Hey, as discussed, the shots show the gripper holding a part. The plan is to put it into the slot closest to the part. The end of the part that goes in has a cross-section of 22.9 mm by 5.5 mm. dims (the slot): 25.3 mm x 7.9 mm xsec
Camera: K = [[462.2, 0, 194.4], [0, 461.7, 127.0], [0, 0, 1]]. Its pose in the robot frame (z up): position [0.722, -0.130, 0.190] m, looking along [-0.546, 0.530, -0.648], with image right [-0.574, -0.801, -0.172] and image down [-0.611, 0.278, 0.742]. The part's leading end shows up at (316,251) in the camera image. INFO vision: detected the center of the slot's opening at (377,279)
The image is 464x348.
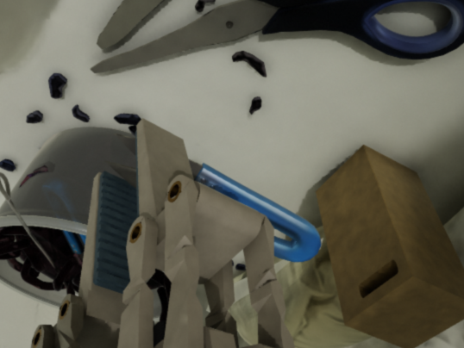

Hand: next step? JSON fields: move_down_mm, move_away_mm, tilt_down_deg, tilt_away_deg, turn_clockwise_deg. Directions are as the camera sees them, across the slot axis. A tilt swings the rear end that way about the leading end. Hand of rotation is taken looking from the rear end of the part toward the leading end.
{"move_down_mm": 0.3, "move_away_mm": -3.0, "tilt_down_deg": 4, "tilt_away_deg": -2, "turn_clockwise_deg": 11}
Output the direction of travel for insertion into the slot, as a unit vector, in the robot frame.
[-0.89, -0.45, 0.00]
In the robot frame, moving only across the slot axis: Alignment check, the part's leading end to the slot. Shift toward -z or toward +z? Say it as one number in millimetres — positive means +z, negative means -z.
1.9
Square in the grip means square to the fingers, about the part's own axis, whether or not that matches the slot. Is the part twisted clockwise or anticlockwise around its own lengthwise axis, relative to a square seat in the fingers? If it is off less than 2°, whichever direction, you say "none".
anticlockwise
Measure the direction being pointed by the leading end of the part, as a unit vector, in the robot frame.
[-0.89, -0.44, 0.07]
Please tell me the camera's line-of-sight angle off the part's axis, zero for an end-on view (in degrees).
58°
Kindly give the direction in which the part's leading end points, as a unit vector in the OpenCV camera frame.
[0.85, 0.47, 0.21]
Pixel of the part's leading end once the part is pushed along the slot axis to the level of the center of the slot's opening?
(373,276)
